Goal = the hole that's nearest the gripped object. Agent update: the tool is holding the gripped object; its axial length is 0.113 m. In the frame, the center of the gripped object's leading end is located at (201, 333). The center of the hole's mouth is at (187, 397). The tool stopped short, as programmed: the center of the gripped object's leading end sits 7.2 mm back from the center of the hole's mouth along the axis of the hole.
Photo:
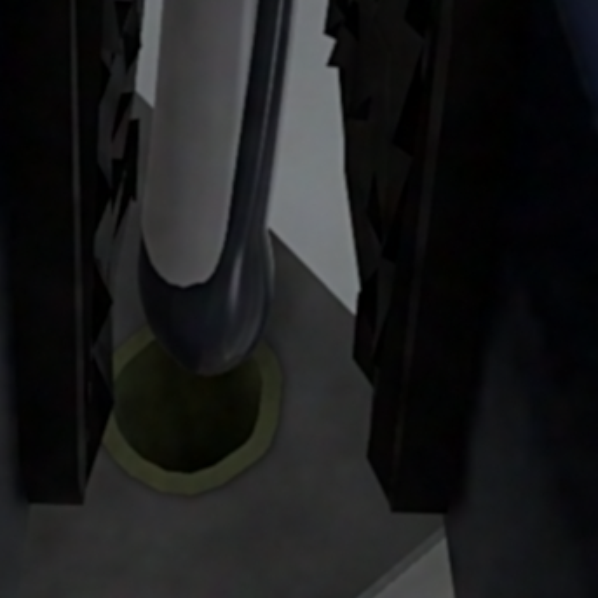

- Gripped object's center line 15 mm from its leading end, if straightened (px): (166, 194)
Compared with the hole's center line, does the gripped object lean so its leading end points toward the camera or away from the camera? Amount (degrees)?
0 degrees
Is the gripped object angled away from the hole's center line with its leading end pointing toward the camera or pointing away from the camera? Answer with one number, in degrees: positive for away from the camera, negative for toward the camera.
0
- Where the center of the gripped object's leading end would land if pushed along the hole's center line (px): (217, 394)
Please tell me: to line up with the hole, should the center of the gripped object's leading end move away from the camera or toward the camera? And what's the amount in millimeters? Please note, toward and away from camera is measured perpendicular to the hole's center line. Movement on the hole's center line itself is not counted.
Away, 0.6 mm
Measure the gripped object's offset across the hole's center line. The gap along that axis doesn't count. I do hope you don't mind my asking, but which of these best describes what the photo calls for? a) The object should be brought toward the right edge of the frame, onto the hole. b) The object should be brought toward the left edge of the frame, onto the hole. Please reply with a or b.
b
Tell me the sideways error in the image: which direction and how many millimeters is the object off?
Right, 2.4 mm
